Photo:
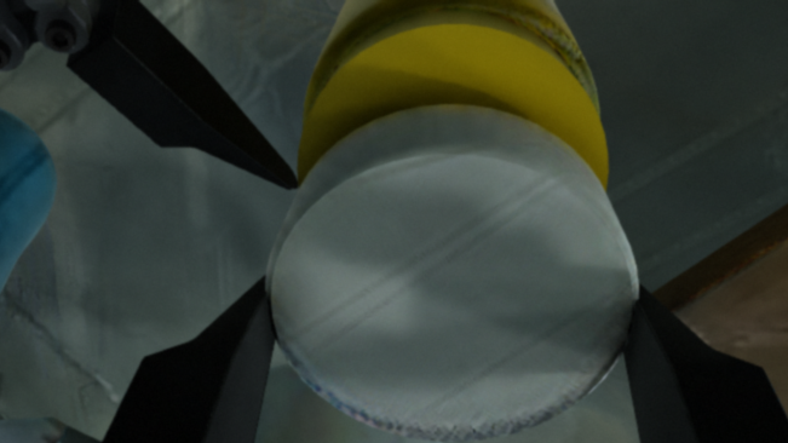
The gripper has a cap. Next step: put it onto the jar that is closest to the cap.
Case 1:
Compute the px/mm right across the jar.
5.8

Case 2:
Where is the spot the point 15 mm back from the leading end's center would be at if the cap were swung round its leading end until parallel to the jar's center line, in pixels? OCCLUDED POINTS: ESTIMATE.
(450, 303)

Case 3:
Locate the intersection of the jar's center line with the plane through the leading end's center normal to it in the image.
(451, 195)

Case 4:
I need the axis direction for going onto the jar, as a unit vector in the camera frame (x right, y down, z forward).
[0.04, -0.49, 0.87]

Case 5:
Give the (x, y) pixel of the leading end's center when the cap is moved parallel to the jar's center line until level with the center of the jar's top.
(449, 240)

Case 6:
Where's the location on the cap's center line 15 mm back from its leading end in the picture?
(449, 309)

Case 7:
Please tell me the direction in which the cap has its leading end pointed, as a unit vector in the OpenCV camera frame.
[0.05, -0.56, 0.83]

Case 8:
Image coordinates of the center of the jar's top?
(451, 180)

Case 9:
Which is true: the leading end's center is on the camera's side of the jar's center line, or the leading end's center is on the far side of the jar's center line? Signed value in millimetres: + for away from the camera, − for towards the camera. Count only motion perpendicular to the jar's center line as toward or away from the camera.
12

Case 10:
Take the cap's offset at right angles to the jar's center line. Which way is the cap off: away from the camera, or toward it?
away

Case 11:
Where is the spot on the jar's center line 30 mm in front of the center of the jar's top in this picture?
(452, 266)

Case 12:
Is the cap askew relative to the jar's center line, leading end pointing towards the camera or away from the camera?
towards

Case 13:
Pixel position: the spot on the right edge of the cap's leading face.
(616, 256)

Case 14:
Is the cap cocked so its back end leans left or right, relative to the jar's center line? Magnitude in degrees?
left, 1°

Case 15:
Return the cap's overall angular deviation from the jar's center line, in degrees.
5°
